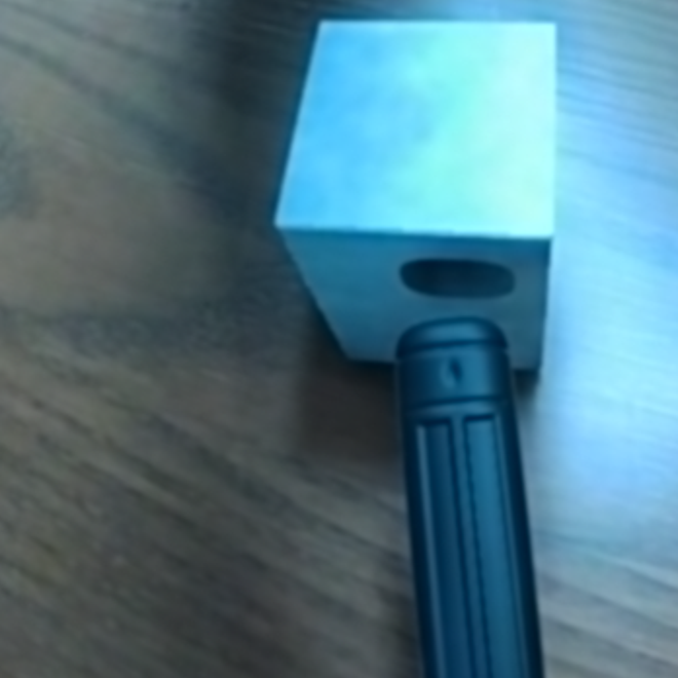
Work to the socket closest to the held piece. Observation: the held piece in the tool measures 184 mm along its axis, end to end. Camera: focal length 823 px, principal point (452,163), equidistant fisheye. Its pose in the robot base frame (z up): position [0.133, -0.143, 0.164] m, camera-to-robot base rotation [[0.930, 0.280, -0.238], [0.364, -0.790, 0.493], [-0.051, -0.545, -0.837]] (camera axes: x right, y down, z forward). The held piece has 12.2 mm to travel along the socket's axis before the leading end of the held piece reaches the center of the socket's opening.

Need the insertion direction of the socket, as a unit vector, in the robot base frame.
[-0.29, 0.96, 0.00]

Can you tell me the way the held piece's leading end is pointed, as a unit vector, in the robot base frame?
[-0.45, 0.89, 0.00]

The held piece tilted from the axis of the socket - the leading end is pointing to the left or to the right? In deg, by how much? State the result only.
10° left

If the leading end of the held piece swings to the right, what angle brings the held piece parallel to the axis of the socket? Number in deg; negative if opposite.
+10

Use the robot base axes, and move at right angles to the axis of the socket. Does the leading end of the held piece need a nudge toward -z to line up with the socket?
yes

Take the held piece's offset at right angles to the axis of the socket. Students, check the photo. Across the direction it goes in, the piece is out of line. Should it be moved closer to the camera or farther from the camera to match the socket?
Farther

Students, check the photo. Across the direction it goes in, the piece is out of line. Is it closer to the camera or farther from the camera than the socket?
Closer
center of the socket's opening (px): (457,279)
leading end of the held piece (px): (449,323)
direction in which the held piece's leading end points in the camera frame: [-0.09, -0.83, 0.55]
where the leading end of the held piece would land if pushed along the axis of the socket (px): (456,247)
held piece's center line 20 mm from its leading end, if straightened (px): (437,461)
